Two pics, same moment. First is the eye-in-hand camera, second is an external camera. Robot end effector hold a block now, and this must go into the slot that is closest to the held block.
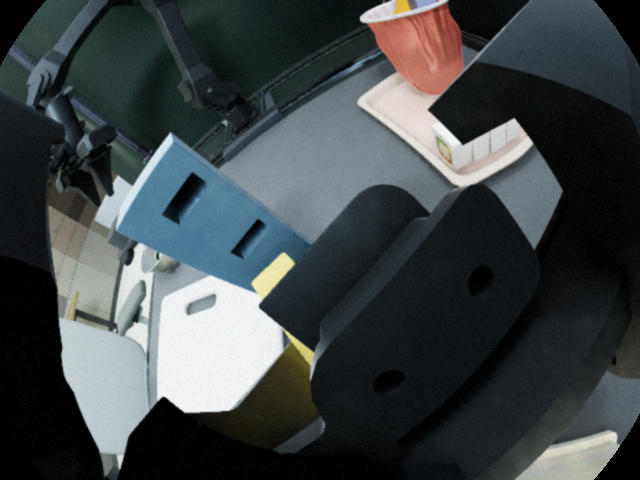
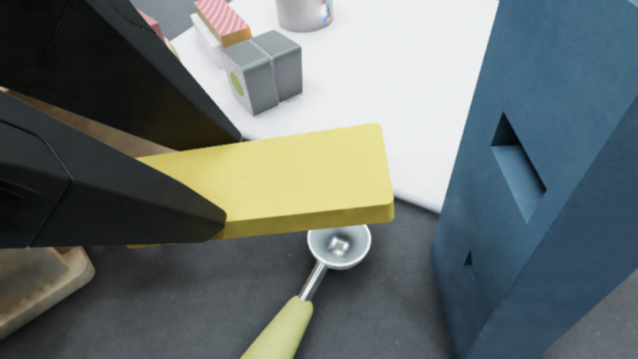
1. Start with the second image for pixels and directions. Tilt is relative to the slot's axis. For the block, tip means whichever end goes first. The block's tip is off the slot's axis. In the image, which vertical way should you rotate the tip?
Down
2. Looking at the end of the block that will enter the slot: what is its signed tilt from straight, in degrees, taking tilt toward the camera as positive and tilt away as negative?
5.8°
